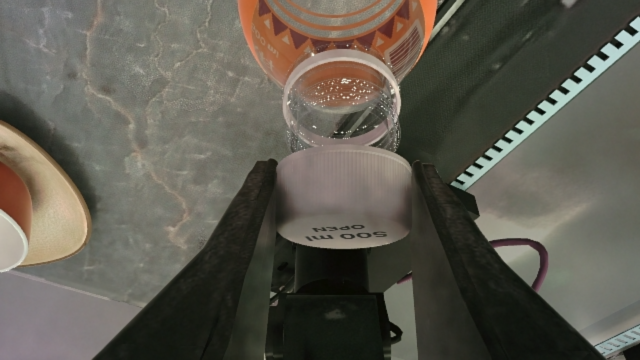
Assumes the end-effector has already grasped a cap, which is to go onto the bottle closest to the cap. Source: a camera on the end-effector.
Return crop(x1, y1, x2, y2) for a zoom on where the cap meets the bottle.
crop(220, 40, 420, 240)
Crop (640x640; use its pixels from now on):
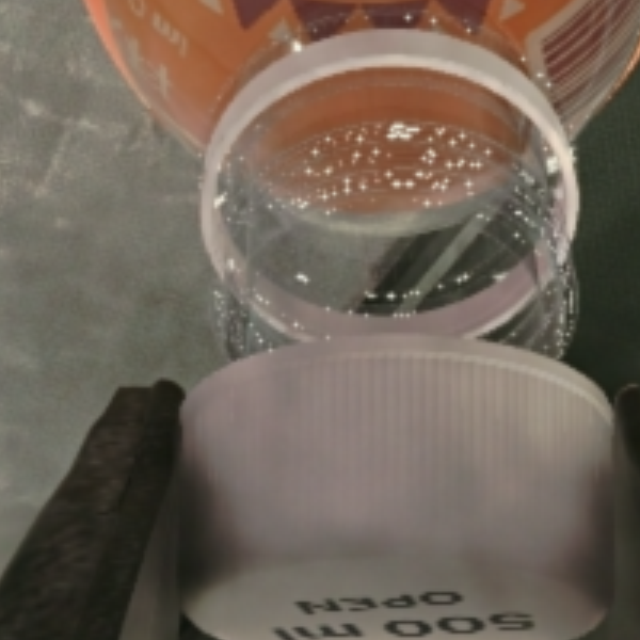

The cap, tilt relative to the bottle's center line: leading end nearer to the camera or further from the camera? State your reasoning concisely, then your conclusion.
If it were straight, the cap would be seen about 45° from end-on
It's seen about 68° from end-on
Its tail end leans 68 - 45 = 23° further from the camera, so its leading end points nearer to the camera
Answer: nearer

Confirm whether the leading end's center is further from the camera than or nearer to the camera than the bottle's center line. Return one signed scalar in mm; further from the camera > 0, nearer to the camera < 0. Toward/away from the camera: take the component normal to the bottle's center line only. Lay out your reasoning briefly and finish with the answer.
Leading end at [394, 425], bottle at [389, 330]
Gap along the axis ≈ 8.2 mm
Pushed straight on, it lands at [391, 346]
Its miss has a component of 16.5 px further from the camera
Scale that way ≈ 10.12 px/mm
Offset = 16.5 / 10.12 = 1.6 mm
Answer: 1.6

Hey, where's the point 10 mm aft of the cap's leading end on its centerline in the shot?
[394, 561]

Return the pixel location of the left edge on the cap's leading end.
[180, 428]

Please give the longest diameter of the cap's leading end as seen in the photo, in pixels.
433

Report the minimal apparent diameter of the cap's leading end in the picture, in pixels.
166

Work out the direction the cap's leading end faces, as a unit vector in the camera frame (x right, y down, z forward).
[0.01, -0.93, 0.37]

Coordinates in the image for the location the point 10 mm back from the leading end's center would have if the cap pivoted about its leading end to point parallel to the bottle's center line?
[398, 533]
